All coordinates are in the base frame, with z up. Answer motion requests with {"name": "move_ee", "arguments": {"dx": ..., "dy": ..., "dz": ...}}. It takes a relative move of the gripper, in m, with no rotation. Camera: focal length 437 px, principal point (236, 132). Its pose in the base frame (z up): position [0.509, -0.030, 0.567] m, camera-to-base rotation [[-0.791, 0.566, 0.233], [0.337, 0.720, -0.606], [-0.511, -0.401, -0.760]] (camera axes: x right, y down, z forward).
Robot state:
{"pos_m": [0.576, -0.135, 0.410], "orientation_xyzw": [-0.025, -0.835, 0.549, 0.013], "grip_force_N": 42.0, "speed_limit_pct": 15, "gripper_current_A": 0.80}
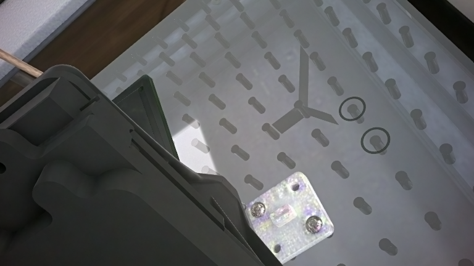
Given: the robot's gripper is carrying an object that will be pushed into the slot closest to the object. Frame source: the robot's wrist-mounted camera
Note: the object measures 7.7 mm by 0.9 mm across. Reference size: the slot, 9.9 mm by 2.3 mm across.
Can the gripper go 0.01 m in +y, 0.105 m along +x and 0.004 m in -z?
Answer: {"name": "move_ee", "arguments": {"dx": 0.105, "dy": 0.010, "dz": -0.004}}

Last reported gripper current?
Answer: 0.80 A

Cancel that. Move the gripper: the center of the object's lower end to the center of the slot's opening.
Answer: {"name": "move_ee", "arguments": {"dx": -0.007, "dy": -0.005, "dz": -0.032}}
